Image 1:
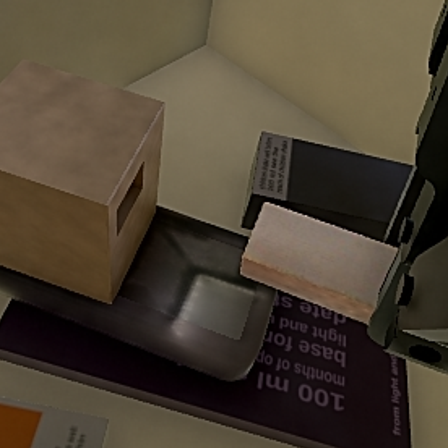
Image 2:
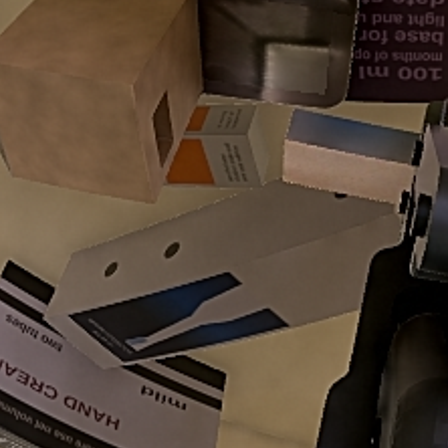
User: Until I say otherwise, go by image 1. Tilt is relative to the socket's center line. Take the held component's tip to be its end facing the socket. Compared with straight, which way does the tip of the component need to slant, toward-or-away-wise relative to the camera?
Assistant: Toward the camera
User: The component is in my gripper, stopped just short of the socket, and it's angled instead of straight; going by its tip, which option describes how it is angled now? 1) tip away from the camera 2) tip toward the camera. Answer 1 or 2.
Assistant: 1
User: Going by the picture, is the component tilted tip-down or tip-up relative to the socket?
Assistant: tip-up
